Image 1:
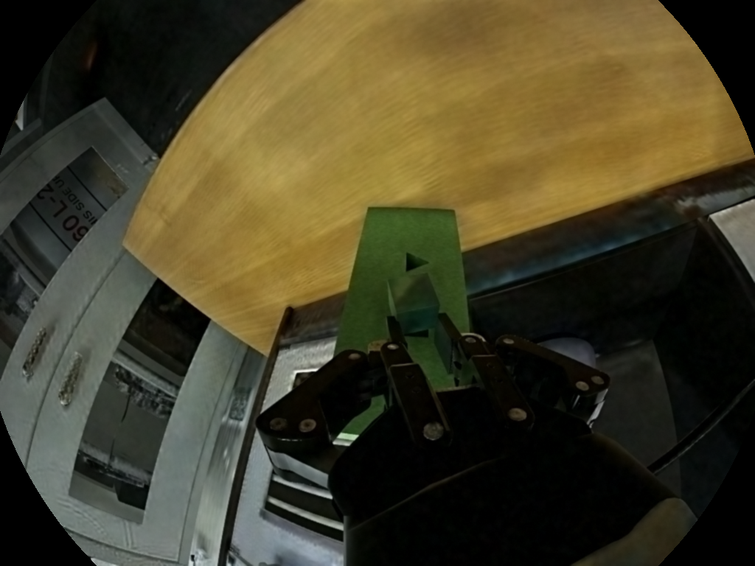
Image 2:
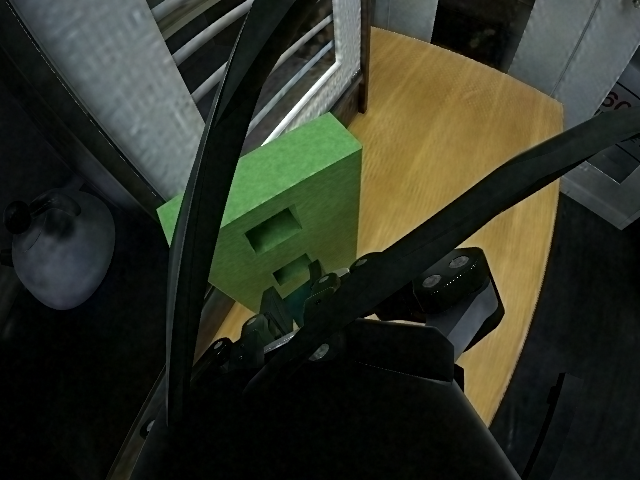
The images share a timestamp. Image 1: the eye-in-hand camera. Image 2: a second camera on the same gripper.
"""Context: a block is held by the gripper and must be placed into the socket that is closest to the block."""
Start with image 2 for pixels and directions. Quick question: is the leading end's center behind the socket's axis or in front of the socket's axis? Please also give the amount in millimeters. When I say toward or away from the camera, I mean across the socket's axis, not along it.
in front, 8.6 mm
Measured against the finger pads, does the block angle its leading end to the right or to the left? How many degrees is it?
Can't tell exactly from this view: somewhere between 27° left and 0°. A closer look or another angle would help.
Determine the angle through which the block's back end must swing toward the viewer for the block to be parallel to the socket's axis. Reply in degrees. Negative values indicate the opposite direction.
+1
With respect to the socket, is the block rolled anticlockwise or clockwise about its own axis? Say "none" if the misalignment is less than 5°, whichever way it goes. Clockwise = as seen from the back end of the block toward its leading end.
anticlockwise
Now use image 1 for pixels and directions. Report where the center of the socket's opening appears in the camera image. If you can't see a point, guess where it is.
x=411, y=319
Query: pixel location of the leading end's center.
x=411, y=315
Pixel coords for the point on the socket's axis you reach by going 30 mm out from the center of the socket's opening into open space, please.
x=412, y=294
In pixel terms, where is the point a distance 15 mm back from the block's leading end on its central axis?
x=412, y=302
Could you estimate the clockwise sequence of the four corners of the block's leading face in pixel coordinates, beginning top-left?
x=388, y=304, x=424, y=297, x=435, y=327, x=397, y=336
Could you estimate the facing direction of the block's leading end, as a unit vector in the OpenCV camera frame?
[0.07, 0.65, 0.76]
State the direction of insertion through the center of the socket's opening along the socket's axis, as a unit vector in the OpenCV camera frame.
[0.07, 0.64, 0.76]
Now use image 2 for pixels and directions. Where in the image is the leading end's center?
x=306, y=289
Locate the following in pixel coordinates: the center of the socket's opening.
x=293, y=269
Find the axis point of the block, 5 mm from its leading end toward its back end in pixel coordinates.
x=310, y=296
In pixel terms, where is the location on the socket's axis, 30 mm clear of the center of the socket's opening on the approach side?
x=317, y=307
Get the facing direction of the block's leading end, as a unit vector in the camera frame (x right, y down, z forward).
[-0.53, -0.76, 0.37]
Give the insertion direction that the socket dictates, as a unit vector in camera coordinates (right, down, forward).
[-0.53, -0.76, 0.38]
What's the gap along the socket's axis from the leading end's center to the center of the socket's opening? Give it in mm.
18.4 mm
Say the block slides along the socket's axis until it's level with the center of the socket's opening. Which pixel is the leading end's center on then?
x=291, y=265
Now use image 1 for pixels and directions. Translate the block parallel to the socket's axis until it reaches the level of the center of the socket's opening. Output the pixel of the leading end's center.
x=410, y=329
